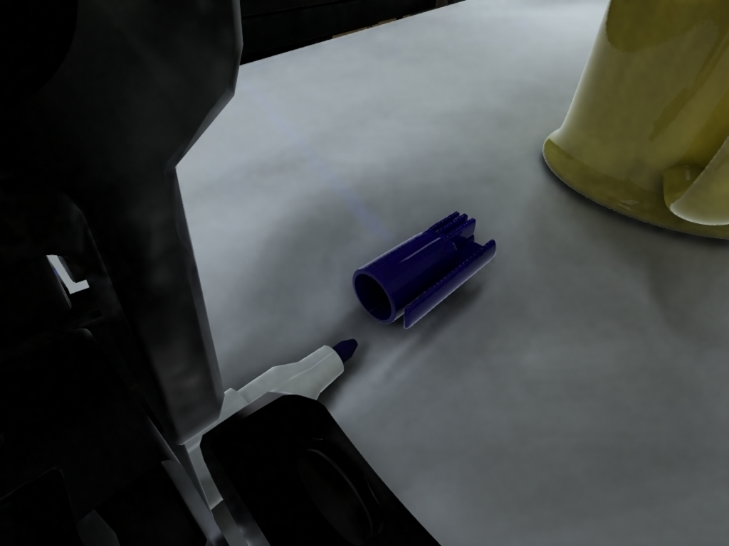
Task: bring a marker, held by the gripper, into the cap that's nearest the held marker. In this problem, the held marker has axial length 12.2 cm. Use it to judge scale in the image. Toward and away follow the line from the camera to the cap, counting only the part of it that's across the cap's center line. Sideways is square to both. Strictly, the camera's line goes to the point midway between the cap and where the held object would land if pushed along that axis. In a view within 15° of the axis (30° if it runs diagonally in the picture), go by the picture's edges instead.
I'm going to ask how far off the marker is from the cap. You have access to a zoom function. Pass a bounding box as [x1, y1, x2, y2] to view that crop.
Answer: [290, 240, 470, 420]
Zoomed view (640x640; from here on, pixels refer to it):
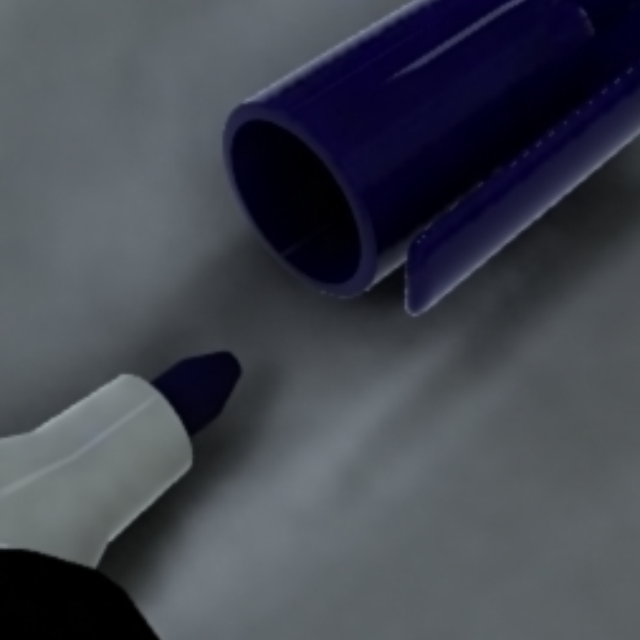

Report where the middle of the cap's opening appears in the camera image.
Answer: (293, 203)

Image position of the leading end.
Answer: (236, 359)

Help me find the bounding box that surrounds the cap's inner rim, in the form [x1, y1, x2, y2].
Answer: [231, 120, 360, 283]

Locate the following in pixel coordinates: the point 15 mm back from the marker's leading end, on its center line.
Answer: (59, 494)

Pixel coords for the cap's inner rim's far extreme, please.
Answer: (260, 230)

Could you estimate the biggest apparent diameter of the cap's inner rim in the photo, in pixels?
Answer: 188 px

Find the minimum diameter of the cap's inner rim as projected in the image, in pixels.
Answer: 91 px

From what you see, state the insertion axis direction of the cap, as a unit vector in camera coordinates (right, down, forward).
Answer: [0.74, -0.46, 0.50]

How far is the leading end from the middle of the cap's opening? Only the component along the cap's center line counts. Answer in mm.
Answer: 9.9 mm

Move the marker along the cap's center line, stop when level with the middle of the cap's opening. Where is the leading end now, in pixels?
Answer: (341, 281)

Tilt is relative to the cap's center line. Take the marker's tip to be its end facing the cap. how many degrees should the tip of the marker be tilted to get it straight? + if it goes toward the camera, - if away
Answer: +6°

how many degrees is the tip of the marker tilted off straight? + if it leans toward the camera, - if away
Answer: -6°

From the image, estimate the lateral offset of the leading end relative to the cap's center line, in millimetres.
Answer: 6.5 mm
